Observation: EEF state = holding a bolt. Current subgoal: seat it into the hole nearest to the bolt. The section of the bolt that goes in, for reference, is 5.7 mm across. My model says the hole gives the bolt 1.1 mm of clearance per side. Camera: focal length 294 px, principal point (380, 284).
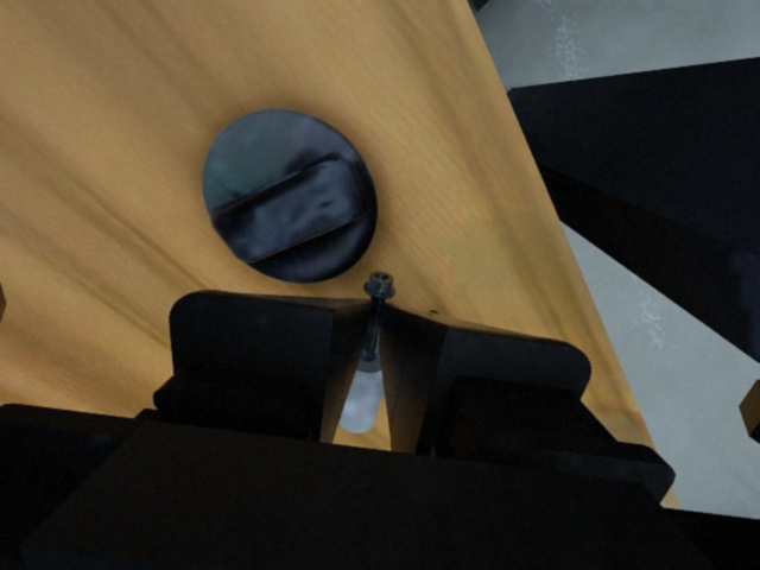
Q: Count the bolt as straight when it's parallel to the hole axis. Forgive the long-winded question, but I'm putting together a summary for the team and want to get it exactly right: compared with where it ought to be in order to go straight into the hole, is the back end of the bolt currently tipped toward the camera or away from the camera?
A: Away
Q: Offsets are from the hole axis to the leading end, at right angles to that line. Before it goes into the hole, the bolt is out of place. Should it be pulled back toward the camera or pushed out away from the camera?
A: Pulled back
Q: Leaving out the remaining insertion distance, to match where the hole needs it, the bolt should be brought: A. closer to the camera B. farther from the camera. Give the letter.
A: A
